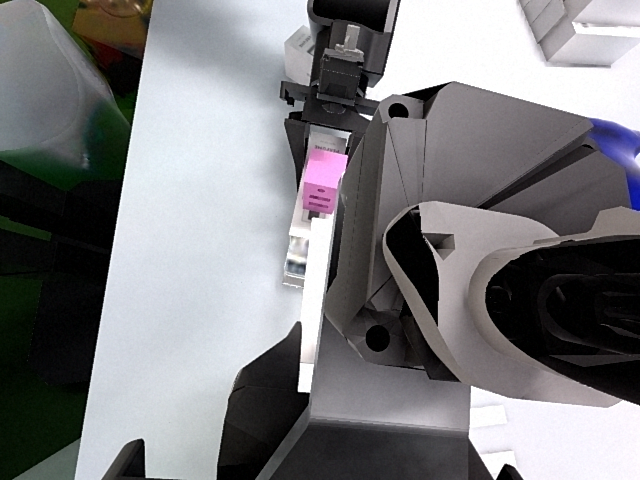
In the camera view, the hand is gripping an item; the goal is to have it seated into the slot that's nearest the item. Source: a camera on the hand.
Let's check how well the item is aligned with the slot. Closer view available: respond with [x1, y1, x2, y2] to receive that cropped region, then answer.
[240, 180, 360, 300]
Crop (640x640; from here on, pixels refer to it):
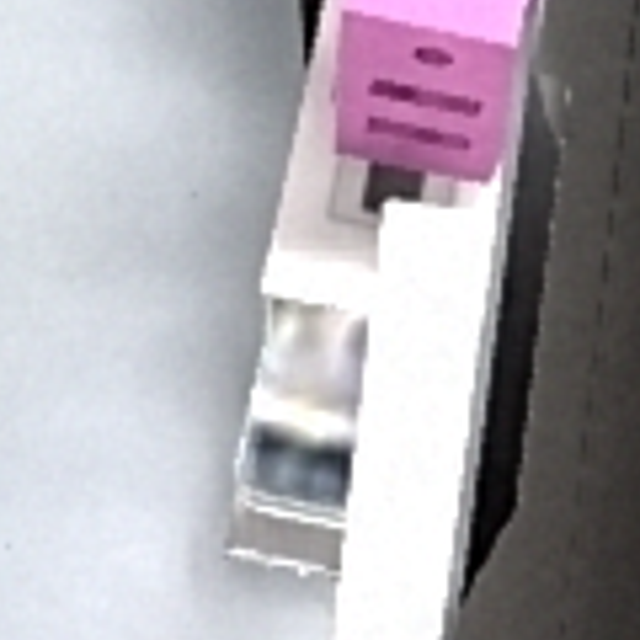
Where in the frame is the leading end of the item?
(432, 211)
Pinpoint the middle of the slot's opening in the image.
(424, 97)
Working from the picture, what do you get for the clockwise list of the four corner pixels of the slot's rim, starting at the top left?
(369, 77), (483, 101), (478, 117), (367, 94)
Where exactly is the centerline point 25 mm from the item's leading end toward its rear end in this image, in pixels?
(421, 340)
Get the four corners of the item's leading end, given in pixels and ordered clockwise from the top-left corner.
(385, 198), (482, 213), (479, 224), (383, 210)
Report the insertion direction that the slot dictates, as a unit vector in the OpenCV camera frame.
[0.19, -0.94, 0.28]
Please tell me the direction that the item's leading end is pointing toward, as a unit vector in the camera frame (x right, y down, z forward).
[0.07, -0.83, 0.56]
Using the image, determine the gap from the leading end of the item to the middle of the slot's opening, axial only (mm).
20
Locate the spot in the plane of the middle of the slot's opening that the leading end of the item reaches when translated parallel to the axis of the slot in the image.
(454, 102)
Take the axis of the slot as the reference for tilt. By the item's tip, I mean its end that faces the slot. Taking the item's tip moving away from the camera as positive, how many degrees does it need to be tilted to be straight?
-18°
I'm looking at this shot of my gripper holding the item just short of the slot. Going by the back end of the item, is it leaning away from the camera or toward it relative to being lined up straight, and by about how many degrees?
Toward the camera, 18°
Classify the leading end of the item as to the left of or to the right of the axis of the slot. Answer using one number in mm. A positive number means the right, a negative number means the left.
5
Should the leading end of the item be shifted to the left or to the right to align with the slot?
Left
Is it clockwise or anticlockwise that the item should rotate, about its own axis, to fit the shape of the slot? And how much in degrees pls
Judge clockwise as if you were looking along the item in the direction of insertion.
0°
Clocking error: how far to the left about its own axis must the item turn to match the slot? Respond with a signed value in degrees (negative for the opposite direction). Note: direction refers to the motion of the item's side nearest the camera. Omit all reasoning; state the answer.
0
